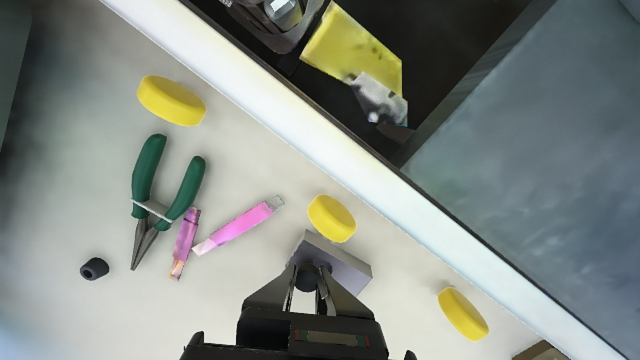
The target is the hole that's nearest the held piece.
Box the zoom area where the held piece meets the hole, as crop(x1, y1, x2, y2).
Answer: crop(260, 220, 360, 320)
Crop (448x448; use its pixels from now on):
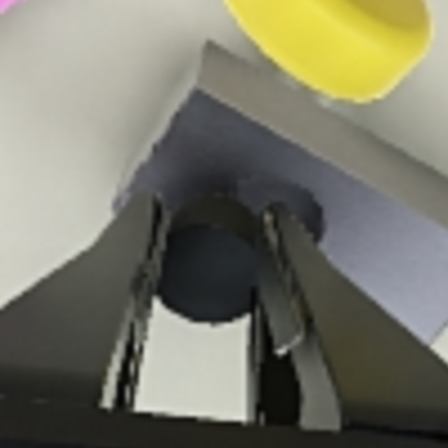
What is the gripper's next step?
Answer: Move the held piece 9.9 mm right and 1.8 mm towards the camera. Then guide it straight in.
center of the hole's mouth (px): (269, 222)
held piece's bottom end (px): (216, 230)
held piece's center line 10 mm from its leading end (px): (207, 268)
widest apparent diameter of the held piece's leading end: 97 px
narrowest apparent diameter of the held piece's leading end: 79 px
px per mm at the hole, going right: 5.1
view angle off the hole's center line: 40°
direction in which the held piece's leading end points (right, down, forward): [0.10, -0.30, 0.95]
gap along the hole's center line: 2.8 mm
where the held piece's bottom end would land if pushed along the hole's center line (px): (218, 221)
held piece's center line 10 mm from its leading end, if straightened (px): (208, 268)
